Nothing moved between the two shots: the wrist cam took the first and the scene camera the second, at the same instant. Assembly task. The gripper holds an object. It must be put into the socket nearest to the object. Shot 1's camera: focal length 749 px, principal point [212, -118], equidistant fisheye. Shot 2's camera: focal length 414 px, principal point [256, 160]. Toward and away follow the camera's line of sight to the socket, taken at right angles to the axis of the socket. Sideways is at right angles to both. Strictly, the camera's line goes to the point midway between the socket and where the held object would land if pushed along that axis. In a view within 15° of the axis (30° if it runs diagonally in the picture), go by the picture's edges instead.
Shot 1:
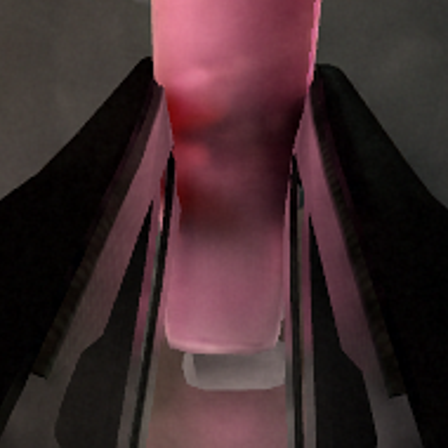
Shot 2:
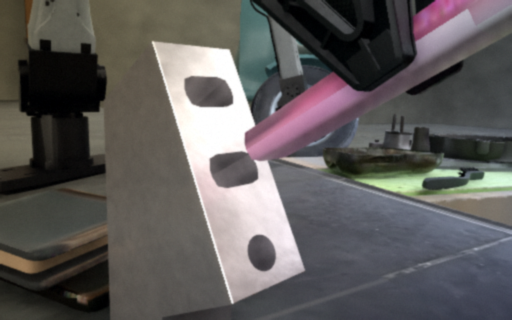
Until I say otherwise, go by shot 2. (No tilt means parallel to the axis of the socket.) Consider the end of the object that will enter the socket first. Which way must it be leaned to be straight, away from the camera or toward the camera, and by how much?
Toward the camera, 4°
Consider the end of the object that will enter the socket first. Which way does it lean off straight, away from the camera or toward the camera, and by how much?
Away from the camera, 4°
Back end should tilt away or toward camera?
away
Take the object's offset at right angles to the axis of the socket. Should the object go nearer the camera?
Yes
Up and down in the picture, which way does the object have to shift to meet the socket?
Down
